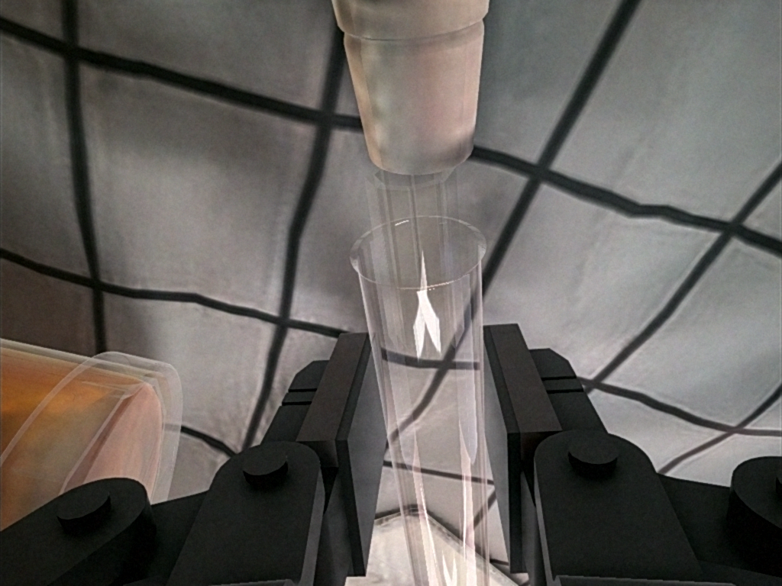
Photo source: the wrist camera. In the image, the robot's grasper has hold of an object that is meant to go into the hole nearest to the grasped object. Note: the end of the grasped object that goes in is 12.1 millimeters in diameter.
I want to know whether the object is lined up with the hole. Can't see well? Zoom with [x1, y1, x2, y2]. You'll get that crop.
[230, 50, 620, 440]
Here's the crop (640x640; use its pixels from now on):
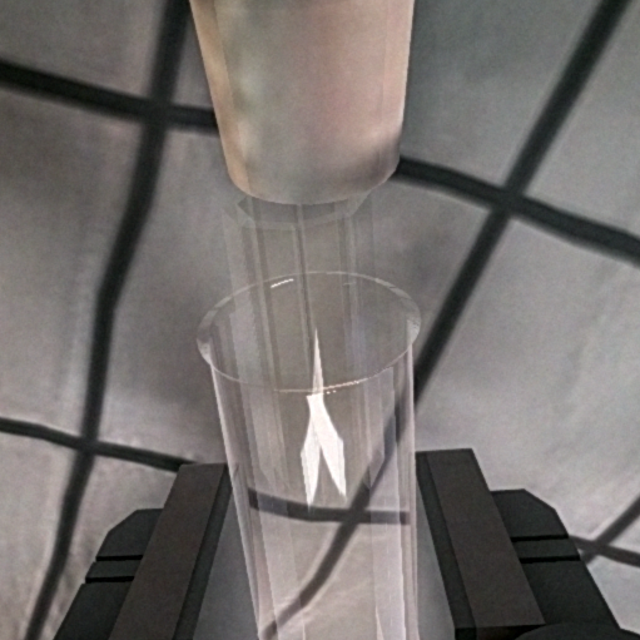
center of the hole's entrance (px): (313, 165)
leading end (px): (295, 198)
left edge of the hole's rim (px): (237, 172)
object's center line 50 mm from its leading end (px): (336, 599)
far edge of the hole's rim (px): (310, 133)
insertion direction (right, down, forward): [-0.09, -0.76, -0.64]
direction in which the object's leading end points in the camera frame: [-0.11, -0.81, -0.57]
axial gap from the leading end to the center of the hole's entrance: 1.4 mm
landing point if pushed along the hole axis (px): (293, 183)

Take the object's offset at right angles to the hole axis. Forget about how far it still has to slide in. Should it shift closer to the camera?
No

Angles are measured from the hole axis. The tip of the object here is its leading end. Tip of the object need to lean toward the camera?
Yes

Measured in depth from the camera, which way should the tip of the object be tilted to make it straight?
Toward the camera

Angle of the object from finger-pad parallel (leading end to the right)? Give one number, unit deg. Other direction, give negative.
-1
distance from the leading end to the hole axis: 3.6 mm
